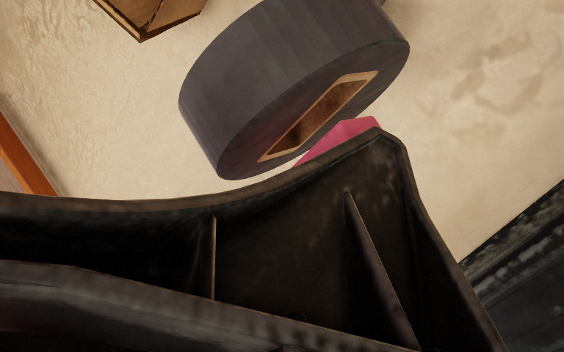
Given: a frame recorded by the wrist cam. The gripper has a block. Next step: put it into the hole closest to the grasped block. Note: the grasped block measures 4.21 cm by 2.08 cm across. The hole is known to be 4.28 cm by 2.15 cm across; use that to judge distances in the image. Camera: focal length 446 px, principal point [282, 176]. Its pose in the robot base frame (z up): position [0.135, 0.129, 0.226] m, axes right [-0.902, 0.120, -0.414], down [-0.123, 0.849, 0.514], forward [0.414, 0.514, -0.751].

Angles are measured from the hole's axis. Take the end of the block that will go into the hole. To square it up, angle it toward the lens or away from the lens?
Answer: Toward the lens
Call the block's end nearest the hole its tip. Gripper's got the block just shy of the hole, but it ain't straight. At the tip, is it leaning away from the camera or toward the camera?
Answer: Away
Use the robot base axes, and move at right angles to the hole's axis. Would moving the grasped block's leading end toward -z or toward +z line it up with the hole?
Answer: -z
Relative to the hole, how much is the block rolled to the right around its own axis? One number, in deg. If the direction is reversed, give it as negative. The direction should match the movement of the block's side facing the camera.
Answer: -3.5
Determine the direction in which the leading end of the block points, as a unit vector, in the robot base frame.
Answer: [0.63, -0.65, -0.43]
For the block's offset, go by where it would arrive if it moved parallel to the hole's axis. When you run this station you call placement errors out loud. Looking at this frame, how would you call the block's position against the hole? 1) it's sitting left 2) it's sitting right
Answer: 1
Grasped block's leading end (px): [320, 150]
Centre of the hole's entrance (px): [315, 119]
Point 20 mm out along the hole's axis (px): [345, 163]
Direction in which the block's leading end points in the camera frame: [-0.47, -0.84, 0.25]
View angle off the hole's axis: 75.0°
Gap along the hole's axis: 10.9 mm
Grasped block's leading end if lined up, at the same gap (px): [331, 143]
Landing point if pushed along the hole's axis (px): [304, 125]
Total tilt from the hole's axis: 4.7°
